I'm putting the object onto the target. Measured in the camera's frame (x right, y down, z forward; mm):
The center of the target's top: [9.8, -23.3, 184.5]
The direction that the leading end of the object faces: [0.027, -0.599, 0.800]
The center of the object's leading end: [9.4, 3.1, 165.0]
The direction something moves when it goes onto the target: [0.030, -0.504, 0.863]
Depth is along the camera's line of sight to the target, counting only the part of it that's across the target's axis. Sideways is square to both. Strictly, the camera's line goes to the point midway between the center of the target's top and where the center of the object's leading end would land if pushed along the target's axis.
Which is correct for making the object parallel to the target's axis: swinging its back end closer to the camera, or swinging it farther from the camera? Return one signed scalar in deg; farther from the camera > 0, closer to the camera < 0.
-7

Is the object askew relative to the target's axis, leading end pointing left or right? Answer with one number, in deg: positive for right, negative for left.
0

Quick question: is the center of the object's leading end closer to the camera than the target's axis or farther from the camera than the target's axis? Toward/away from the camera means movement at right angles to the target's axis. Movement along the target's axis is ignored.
Farther
